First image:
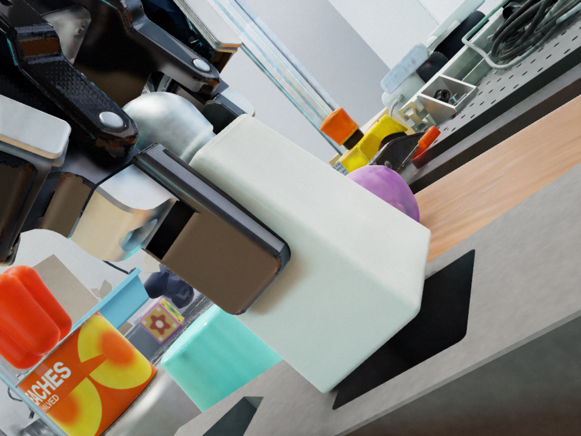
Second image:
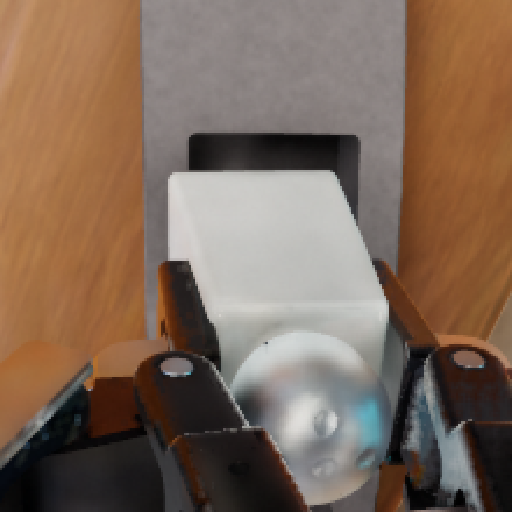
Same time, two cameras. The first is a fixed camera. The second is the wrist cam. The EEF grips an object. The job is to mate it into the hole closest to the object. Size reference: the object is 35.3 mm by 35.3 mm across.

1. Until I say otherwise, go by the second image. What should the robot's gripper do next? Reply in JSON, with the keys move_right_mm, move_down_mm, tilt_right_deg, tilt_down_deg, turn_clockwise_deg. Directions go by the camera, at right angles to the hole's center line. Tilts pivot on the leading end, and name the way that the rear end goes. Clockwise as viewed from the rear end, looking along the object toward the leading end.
{"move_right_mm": 5.3, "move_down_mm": -5.6, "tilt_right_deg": -4, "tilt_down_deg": -9, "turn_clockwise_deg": 0}
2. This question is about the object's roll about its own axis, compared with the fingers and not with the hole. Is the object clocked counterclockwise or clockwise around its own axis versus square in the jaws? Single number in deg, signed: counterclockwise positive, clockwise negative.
1.0
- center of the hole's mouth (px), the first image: [406, 325]
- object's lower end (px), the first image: [381, 311]
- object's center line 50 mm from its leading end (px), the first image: [217, 188]
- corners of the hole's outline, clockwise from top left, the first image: [366, 317], [475, 247], [465, 338], [330, 412]
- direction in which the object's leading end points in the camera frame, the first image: [0.80, 0.60, 0.06]
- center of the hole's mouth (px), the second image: [273, 218]
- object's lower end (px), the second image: [250, 247]
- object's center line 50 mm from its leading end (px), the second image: [290, 365]
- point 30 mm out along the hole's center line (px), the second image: [290, 252]
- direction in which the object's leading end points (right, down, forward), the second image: [0.01, -0.48, 0.88]
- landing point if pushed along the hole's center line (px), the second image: [248, 242]
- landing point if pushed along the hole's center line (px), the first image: [393, 323]
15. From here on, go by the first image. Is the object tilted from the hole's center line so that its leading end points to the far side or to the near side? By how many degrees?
near side, 1.6°
